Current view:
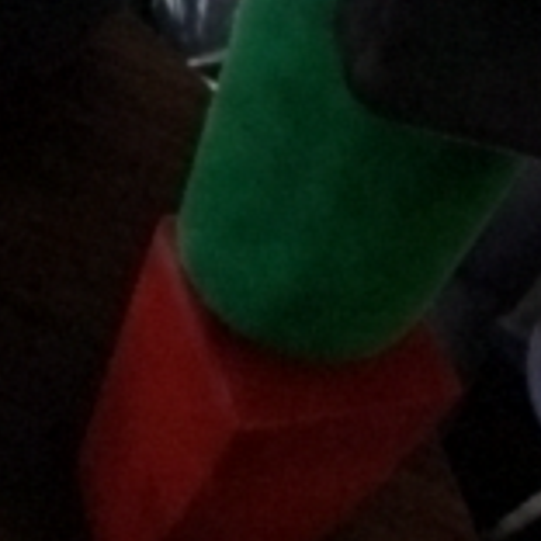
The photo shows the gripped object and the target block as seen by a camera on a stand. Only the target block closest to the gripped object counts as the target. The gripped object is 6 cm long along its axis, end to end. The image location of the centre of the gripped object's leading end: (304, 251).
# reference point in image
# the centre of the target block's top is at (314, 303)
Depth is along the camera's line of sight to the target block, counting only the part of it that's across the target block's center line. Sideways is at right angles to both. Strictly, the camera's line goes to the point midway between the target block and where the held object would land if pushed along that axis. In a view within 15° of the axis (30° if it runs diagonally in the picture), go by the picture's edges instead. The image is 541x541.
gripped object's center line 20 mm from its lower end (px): (367, 112)
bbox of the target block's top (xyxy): [158, 211, 469, 432]
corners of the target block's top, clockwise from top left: (158, 212), (364, 211), (469, 393), (237, 432)
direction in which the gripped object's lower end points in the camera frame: [-0.15, 0.67, 0.72]
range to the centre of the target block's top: 8.3 cm
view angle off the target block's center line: 48°
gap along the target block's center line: 3.9 mm
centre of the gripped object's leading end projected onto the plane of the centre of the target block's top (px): (291, 275)
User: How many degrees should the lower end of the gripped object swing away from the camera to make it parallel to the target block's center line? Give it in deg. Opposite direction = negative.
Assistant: -7
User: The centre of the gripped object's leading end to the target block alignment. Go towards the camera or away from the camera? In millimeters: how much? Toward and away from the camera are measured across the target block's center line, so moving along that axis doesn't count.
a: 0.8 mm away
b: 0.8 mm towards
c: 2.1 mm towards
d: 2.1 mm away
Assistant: c
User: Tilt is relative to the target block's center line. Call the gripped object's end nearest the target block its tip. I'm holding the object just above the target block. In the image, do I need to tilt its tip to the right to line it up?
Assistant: No
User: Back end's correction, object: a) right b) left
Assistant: a
